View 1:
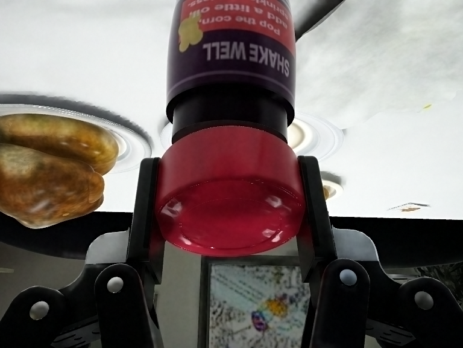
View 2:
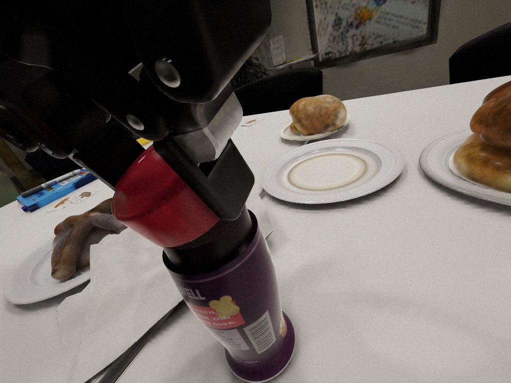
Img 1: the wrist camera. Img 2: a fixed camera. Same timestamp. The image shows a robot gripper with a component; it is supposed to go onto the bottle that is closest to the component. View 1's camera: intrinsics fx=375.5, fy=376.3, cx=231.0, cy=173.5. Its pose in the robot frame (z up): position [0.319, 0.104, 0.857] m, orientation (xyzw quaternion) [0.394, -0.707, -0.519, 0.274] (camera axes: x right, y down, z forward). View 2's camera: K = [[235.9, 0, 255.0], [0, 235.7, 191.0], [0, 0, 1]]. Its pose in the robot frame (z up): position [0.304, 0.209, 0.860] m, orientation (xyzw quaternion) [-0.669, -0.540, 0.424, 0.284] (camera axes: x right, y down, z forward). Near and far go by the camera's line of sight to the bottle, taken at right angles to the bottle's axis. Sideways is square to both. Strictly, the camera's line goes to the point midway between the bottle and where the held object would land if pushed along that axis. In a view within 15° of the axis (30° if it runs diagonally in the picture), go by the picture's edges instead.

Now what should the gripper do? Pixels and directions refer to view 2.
Tilt the component's back end 18 deg right and 9 deg away from the camera, pivoting on its leading end. Then push it straight on.

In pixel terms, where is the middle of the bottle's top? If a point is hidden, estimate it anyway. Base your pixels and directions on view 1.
(229,145)

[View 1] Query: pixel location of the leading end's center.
(228,174)

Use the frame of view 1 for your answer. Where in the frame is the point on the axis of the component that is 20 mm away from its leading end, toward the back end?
(230,223)

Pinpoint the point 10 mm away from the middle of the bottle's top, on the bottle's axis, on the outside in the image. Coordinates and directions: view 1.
(228,171)

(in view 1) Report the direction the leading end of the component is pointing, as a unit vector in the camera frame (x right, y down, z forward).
[-0.03, -0.79, 0.61]

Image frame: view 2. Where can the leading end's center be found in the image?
(192,195)

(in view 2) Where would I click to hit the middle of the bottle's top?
(201,215)

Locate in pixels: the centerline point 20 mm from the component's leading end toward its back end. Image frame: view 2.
(160,164)

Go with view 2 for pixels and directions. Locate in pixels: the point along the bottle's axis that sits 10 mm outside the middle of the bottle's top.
(193,198)

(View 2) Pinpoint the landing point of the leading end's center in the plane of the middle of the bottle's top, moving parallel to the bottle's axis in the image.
(201,215)

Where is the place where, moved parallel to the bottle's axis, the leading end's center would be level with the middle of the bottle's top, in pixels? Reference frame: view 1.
(229,146)
